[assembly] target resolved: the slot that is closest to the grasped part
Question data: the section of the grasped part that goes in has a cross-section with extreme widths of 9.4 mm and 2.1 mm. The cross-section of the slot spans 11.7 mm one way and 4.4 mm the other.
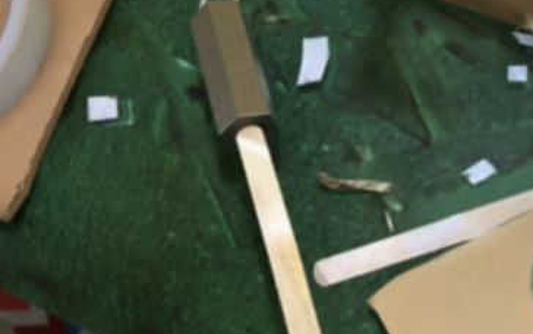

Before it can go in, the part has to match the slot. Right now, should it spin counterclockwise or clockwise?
counterclockwise
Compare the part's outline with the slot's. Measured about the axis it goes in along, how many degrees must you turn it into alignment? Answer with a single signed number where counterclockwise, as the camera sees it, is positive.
+8 degrees
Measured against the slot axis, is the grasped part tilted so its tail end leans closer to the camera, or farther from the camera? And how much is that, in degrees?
1° closer
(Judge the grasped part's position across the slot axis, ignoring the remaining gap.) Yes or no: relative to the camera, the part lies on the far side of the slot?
No
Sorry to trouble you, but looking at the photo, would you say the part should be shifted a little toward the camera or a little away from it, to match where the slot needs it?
away
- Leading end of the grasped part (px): [247, 128]
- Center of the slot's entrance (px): [249, 132]
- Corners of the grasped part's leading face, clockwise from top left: [236, 130], [257, 123], [259, 126], [237, 133]
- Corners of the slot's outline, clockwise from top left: [232, 135], [263, 122], [267, 129], [236, 142]
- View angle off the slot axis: 56°
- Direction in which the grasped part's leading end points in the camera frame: [-0.24, -0.91, 0.33]
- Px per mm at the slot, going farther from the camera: 1.7
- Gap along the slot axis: 2.2 mm
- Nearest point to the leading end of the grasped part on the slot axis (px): [251, 137]
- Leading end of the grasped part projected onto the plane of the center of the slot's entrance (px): [246, 123]
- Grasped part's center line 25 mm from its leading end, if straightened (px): [265, 193]
